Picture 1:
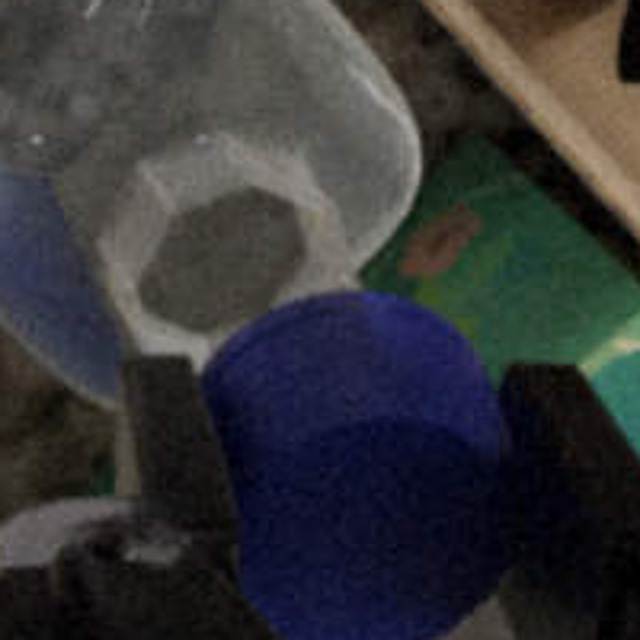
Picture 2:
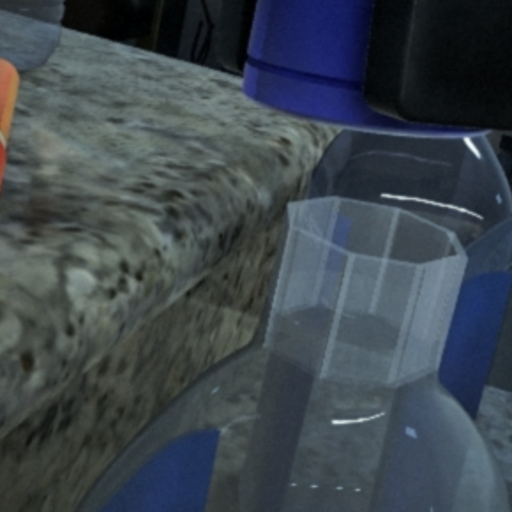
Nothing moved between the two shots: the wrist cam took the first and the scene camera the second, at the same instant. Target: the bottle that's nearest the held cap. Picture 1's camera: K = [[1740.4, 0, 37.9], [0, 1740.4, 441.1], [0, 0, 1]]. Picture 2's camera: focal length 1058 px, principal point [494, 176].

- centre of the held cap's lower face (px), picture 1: [334, 432]
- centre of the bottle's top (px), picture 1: [242, 290]
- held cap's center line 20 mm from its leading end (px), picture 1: [371, 533]
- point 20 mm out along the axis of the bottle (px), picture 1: [290, 358]
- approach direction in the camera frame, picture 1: [-0.13, -0.41, 0.90]
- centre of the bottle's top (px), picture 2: [376, 229]
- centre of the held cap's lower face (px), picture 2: [372, 113]
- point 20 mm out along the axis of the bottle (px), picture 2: [410, 89]
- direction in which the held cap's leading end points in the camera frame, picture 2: [-0.15, 0.97, 0.19]
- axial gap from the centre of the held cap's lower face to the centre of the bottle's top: 17.7 mm
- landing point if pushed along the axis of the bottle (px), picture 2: [341, 246]
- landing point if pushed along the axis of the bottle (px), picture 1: [289, 366]
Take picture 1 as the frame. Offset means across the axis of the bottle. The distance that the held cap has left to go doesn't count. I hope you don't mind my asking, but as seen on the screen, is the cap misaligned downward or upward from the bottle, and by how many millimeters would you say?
Downward, 9.1 mm
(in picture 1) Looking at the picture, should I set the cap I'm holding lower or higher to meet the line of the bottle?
higher
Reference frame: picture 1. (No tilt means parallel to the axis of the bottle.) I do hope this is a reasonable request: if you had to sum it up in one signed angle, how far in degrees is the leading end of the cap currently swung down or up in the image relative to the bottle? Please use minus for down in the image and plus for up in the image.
+3°
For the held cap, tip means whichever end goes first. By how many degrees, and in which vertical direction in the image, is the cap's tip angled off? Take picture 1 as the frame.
3° up
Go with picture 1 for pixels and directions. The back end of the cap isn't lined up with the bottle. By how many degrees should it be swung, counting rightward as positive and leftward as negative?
+6°
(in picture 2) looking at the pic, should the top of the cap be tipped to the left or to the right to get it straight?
right
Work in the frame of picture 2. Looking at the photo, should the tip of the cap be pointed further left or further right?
It should be pointed further left.
